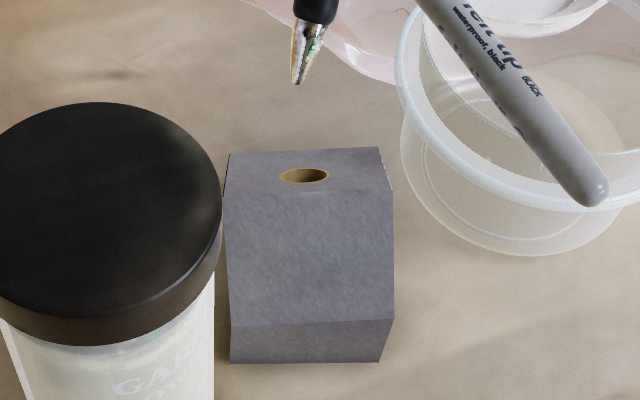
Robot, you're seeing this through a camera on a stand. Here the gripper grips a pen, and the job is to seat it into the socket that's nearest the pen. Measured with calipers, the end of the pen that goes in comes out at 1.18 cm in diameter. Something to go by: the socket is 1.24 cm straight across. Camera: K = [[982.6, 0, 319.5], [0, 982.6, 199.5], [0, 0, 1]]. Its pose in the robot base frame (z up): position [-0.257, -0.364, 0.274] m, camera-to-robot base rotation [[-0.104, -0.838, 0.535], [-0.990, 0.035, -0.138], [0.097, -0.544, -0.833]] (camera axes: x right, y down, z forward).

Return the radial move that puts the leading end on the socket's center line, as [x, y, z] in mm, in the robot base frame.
[-2.4, -0.9, 2.0]
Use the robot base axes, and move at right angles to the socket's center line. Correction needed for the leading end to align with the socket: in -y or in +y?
-y
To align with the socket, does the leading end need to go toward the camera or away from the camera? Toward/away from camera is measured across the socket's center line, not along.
toward
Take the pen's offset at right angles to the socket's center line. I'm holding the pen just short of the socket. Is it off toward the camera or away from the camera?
It's off away from the camera.
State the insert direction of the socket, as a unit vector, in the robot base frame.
[-0.62, -0.05, -0.79]
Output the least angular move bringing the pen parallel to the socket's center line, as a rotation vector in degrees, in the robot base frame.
[-13, 3, 10]
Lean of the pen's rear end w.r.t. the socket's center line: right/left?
right
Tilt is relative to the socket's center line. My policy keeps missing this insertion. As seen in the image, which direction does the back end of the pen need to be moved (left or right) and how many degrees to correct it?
Left, 16 degrees
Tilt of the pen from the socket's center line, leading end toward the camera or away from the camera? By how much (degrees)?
1° away
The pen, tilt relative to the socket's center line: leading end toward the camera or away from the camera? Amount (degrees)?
1° away
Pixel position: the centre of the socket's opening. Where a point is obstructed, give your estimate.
[304, 175]
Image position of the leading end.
[295, 83]
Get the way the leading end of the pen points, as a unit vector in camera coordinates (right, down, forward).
[-0.25, 0.91, 0.33]
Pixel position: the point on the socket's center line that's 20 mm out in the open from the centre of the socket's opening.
[301, 105]
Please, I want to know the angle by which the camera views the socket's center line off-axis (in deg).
72
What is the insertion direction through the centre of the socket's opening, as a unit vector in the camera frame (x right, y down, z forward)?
[0.04, 0.94, 0.33]
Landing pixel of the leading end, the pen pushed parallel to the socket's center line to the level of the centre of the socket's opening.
[299, 172]
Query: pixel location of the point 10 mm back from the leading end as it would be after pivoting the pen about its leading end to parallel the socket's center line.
[294, 47]
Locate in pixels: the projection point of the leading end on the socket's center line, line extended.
[300, 86]
